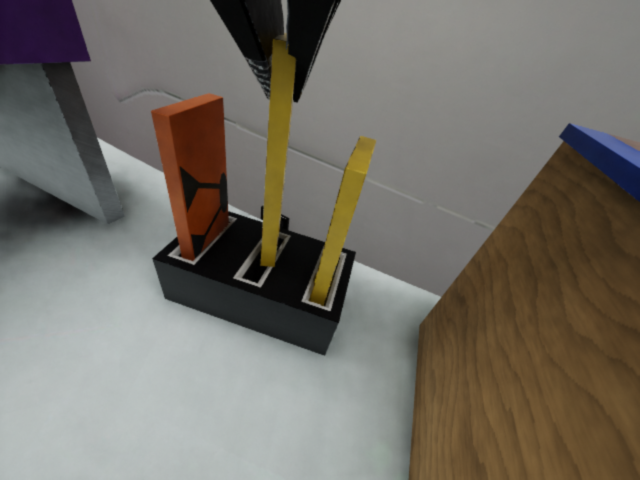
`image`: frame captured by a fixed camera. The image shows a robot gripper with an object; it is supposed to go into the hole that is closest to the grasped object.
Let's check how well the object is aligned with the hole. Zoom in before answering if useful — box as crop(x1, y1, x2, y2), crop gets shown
crop(50, 0, 370, 320)
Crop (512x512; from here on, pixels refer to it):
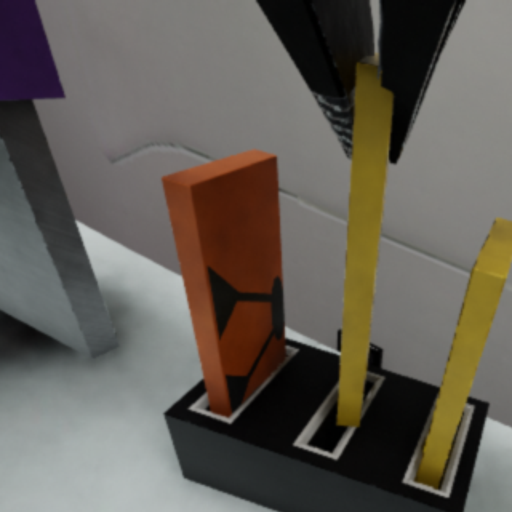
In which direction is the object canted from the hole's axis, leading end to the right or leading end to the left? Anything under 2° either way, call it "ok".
ok
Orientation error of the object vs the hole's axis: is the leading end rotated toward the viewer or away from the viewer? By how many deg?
toward, 1°
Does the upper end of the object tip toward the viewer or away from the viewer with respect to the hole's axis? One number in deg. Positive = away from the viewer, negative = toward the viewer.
1
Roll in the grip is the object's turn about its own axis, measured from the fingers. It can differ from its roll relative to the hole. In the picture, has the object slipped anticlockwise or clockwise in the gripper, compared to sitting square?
anticlockwise
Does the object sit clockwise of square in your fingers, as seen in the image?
No
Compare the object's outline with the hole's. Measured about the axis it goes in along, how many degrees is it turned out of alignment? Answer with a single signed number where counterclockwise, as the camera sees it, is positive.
+17 degrees
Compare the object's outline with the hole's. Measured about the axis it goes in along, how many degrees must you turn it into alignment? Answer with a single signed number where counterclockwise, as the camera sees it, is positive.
-17 degrees
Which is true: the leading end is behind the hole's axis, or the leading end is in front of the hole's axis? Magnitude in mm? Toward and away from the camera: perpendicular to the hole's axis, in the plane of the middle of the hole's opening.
behind, 7.6 mm
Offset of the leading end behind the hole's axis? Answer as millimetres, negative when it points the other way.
7.6
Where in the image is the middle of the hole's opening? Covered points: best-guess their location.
[344, 407]
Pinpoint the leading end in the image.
[353, 391]
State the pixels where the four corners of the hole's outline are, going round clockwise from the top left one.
[351, 369], [378, 378], [334, 453], [301, 442]
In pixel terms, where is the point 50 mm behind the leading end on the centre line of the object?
[365, 252]
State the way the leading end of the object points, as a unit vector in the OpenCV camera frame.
[-0.18, 0.76, 0.63]
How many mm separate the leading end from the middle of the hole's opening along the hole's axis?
0.6 mm
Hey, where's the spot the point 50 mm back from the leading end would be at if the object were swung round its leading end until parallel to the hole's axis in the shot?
[365, 253]
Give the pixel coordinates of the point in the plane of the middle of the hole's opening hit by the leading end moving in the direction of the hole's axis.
[353, 392]
